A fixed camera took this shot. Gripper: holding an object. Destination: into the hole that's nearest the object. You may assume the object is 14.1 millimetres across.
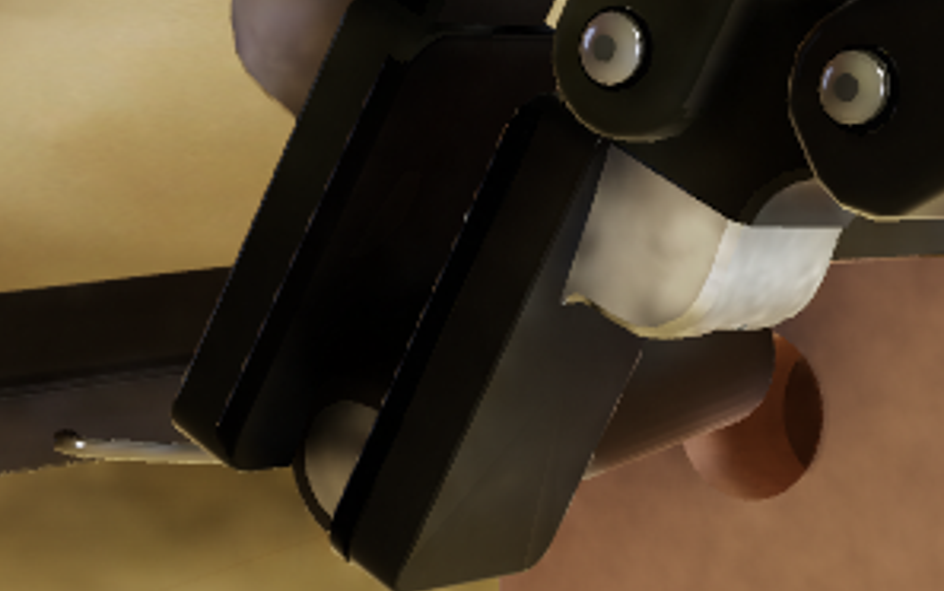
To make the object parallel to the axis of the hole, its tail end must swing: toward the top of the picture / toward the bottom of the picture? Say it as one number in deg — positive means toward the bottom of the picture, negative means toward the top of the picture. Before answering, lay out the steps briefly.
Leading end at (718, 342)
50 mm back along its center line: (359, 465)
If it were straight, that would be at (348, 346)
The difference has a component of 118.9 px toward the bottom of the picture
At about 13.14 px/mm, that's 118.9 / 13.14 = 9.0 mm
Its tail end leans asin(9.0 / 50) = 10° that way, so its leading end points toward the top of the picture
Answer: -10
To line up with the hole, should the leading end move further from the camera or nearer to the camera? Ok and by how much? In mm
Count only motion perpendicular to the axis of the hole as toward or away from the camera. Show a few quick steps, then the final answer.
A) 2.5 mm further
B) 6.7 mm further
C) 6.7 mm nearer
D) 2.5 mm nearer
Leading end at (718, 342), hole at (749, 414)
Gap along the axis ≈ 0.8 mm
Pushed straight in, it lands at (724, 342)
Its miss has a component of 23.6 px further from the camera
Scale that way ≈ 9.41 px/mm
Offset = 23.6 / 9.41 = 2.5 mm
Answer: D
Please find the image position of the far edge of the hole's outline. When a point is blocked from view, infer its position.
(678, 415)
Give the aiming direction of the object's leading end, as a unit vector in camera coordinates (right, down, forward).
[0.59, -0.23, 0.77]
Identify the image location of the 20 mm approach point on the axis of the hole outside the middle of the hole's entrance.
(616, 420)
